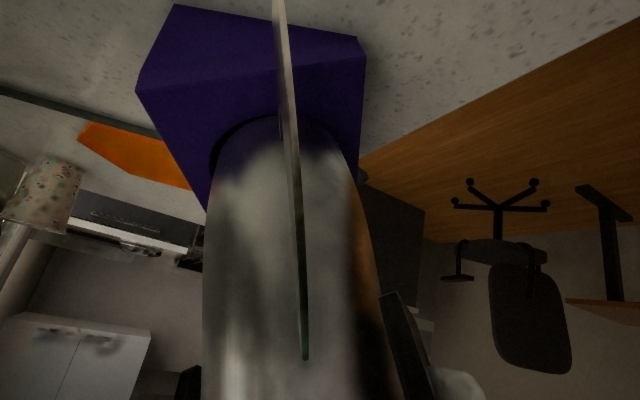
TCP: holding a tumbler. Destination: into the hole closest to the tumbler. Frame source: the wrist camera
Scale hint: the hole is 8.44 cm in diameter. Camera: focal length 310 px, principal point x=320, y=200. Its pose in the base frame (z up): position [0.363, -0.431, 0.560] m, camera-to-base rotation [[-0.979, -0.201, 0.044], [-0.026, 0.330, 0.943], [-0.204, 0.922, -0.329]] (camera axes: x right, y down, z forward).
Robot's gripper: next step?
Tilt the tumbler's back end 3° right and 8° away from the camera, pivoting on its leading end. Shift the tumbler 4.3 mm left and 4.1 mm away from the camera. Then slide it straight in.

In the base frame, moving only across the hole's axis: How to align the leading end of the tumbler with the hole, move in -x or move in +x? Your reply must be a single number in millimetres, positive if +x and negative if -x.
3.5

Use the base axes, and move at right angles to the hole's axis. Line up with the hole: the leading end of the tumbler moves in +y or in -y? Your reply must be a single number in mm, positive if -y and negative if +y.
-3.8

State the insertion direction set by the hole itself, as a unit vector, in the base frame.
[0.39, 0.32, -0.87]

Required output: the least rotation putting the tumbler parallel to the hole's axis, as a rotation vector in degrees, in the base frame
[-7, -3, -4]

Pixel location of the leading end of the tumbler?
x=282, y=168

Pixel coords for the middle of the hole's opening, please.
x=275, y=167

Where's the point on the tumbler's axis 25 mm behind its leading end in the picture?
x=284, y=195

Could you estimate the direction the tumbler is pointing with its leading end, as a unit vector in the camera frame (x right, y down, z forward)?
[-0.14, -0.69, 0.71]

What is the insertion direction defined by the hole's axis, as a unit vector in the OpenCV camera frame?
[-0.21, -0.77, 0.60]

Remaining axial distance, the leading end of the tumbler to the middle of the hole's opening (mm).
6.5 mm

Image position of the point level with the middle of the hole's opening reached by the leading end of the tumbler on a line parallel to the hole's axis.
x=280, y=162

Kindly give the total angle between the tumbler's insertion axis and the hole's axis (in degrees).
9
